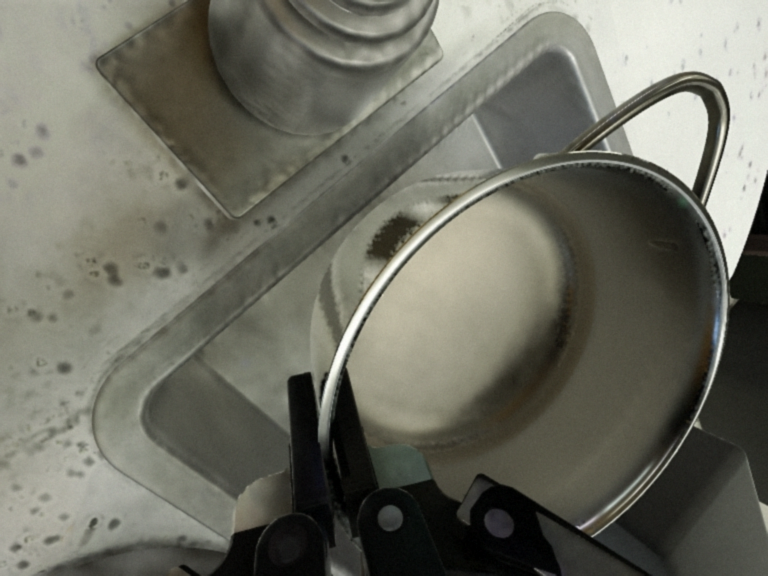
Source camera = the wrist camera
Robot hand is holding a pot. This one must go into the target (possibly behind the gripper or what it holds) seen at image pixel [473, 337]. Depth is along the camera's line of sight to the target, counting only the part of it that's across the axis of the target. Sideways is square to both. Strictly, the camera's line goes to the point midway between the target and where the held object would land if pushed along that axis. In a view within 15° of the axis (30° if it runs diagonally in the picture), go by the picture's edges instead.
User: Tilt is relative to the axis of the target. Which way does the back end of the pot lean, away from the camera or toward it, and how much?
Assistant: Toward the camera, 2.0 degrees.
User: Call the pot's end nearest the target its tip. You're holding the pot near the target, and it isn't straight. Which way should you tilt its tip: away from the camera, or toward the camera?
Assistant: toward
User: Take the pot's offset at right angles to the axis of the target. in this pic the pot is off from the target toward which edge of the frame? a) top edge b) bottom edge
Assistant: a
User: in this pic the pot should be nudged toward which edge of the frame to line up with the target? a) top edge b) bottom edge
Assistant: b
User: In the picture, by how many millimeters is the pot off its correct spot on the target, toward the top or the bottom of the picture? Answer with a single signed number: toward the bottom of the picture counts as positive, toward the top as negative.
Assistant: -3.0 mm
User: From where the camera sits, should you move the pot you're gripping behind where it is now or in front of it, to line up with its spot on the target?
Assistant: Behind
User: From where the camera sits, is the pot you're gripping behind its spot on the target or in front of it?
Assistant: In front
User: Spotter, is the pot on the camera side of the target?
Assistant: Yes
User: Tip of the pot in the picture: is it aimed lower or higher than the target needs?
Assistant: higher
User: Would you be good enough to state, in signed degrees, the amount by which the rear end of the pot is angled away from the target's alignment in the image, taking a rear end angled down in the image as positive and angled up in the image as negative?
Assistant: +8.1°
